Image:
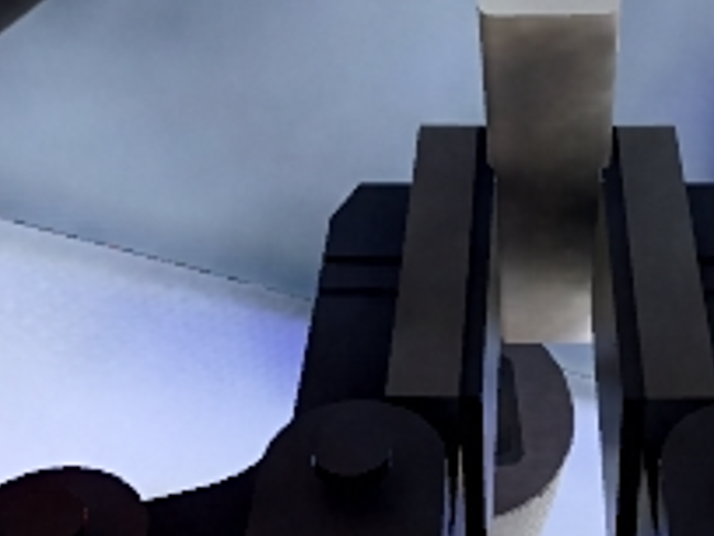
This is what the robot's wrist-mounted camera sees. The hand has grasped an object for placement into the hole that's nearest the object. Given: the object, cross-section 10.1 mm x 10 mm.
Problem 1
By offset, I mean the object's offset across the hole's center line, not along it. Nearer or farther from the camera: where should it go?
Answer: nearer
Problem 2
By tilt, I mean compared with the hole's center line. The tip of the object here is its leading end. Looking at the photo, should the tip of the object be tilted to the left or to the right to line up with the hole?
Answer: To the left.
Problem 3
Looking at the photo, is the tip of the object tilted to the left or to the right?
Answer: To the right.
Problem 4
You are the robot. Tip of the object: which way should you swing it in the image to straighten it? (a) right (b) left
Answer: b
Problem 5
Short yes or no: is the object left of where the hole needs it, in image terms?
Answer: No
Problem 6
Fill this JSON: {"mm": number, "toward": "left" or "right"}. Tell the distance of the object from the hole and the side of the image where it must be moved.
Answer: {"mm": 7.0, "toward": "left"}
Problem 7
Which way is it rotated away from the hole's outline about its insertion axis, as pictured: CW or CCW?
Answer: CW
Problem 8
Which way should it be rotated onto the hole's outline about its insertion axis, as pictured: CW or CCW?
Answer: CCW
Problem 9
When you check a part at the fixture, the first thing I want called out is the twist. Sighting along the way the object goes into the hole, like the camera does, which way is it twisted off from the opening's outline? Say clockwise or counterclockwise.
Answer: clockwise
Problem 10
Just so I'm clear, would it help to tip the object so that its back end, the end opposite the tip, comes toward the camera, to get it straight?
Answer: No
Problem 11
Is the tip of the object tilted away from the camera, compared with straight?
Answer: Yes
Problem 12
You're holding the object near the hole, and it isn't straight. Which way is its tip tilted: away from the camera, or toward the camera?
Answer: away
